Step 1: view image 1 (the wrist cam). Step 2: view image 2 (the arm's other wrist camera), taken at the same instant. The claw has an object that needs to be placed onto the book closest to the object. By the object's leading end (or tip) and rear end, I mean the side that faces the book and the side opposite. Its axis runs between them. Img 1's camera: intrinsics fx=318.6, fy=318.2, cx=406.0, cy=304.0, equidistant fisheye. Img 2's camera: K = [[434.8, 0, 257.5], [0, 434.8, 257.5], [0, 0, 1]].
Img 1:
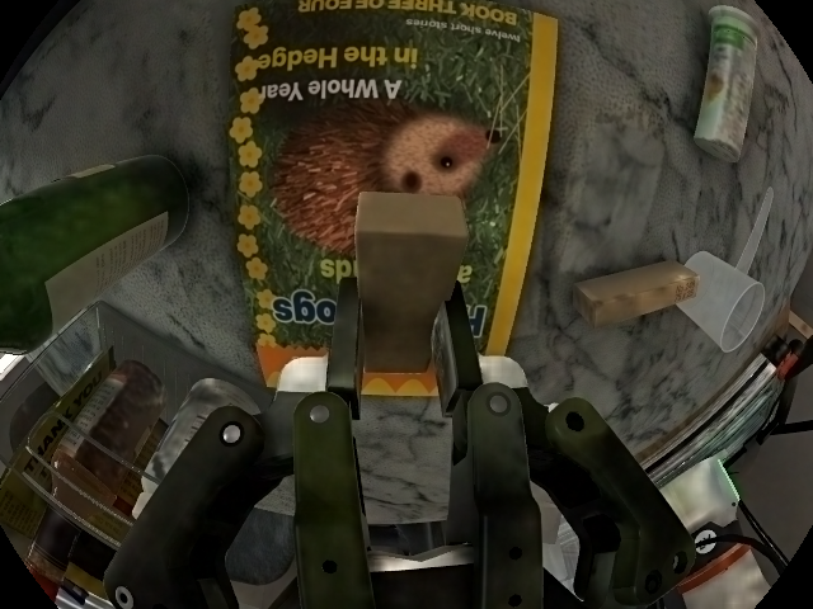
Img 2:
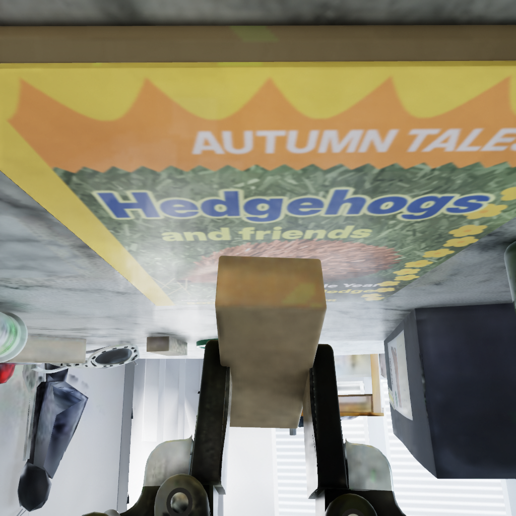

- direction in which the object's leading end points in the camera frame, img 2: [0.01, -0.75, 0.66]
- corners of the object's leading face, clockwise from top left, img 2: [218, 253], [321, 256], [295, 387], [228, 386]
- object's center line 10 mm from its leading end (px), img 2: [265, 364]
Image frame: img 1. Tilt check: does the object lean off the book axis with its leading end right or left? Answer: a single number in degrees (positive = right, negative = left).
-2.5
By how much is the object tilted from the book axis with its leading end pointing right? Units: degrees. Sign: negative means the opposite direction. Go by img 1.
-2.5
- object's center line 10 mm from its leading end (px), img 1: [401, 310]
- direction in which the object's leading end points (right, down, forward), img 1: [-0.04, -0.81, 0.58]
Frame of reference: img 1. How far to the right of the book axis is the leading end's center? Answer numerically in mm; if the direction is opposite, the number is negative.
7.2
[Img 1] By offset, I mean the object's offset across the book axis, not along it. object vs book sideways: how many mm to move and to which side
7.2 mm, left
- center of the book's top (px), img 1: [383, 221]
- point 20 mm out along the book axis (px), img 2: [283, 309]
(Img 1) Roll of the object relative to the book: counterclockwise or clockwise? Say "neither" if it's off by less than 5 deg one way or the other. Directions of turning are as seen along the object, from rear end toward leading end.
neither
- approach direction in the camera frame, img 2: [-0.03, -0.96, 0.28]
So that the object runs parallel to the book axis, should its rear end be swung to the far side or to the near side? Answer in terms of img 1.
near side
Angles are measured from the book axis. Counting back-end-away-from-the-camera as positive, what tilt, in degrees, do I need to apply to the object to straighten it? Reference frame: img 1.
-24.8 degrees
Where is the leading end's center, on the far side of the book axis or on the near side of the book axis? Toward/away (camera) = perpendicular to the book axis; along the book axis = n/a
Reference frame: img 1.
far side
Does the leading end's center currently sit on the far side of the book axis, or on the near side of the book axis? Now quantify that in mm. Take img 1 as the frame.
far side, 13.7 mm
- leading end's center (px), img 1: [400, 285]
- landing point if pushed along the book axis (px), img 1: [400, 253]
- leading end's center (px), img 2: [265, 334]
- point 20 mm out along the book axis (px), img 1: [381, 236]
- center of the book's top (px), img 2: [281, 254]
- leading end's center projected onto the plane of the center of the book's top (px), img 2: [262, 243]
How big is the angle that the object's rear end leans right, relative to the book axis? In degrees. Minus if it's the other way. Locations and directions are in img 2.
-1.0
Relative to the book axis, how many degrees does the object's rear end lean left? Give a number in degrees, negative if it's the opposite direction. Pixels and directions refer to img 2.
1.0
